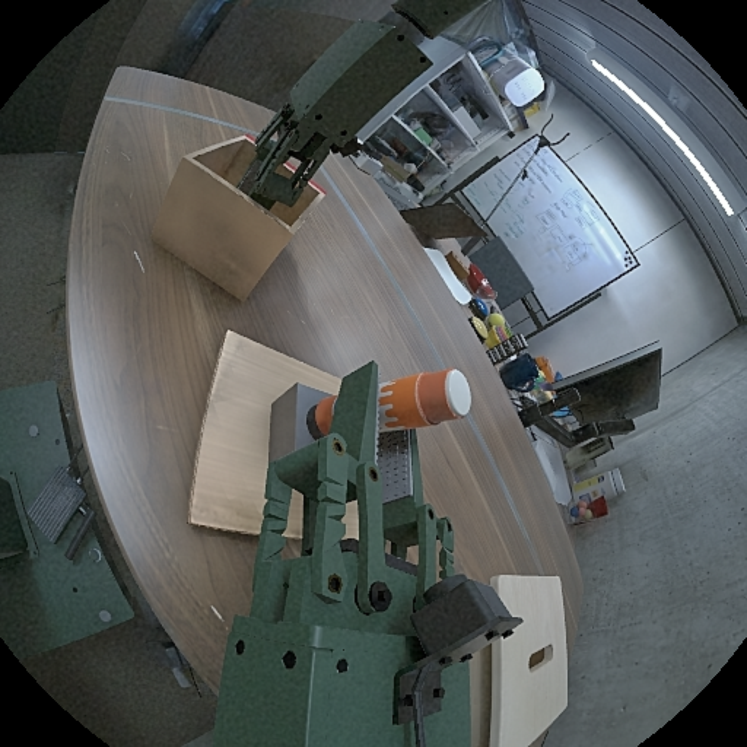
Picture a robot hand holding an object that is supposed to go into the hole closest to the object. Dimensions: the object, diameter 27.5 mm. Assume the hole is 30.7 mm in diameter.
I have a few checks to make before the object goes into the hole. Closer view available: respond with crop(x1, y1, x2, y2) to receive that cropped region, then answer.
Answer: crop(300, 320, 510, 530)
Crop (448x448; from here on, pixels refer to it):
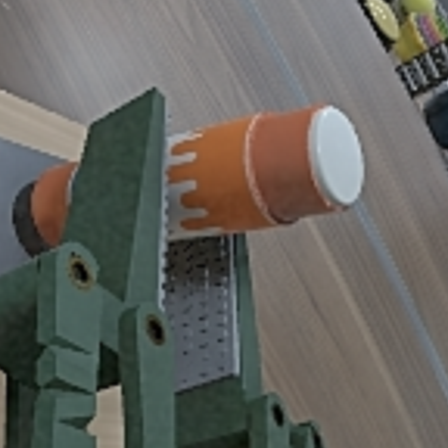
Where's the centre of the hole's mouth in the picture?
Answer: (53, 225)
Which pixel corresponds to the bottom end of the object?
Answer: (65, 208)
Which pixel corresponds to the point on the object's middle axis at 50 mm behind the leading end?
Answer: (189, 185)
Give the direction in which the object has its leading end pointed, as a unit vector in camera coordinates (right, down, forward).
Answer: [-0.74, 0.21, 0.64]
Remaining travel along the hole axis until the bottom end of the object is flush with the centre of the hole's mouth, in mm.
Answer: 5.5 mm
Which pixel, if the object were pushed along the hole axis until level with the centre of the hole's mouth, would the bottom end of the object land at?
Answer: (55, 214)
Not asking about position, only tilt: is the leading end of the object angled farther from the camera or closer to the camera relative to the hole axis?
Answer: farther
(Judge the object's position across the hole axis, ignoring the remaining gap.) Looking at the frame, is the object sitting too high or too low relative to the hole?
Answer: Too high
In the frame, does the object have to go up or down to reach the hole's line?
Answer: It has to go down in the frame.
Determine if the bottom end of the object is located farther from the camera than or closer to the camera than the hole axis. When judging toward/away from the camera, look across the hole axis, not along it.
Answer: farther
